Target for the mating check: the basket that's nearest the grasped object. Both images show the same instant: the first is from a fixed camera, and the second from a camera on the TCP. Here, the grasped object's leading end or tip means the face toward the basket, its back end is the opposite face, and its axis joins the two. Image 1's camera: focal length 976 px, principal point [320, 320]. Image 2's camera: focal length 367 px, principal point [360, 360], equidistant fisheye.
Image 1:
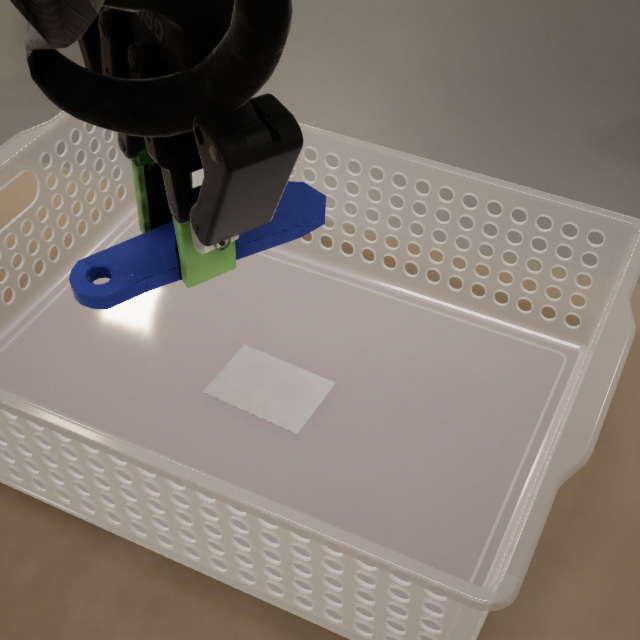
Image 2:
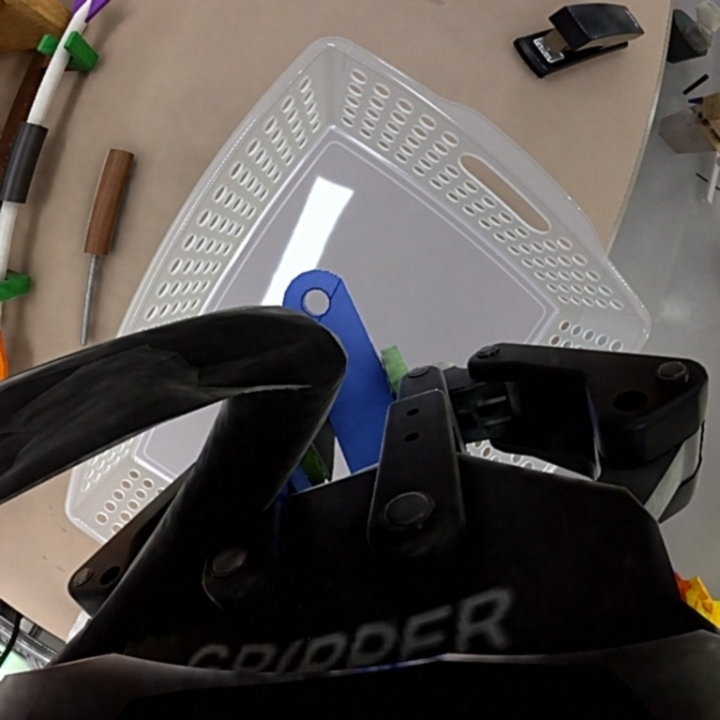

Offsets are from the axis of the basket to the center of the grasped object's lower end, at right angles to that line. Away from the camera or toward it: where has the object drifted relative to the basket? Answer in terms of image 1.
Away from it

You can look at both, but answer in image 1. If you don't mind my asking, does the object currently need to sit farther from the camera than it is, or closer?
closer

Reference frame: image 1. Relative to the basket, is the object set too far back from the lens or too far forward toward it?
Too far back from the lens, 8 mm.

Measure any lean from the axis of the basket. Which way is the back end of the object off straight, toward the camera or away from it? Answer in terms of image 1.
Toward the camera, by 5°.

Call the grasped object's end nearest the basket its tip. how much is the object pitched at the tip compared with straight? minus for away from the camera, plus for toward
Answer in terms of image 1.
-5°

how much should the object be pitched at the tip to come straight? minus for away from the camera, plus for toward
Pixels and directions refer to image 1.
+5°

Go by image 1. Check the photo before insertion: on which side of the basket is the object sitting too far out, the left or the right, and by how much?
The left, 20 mm
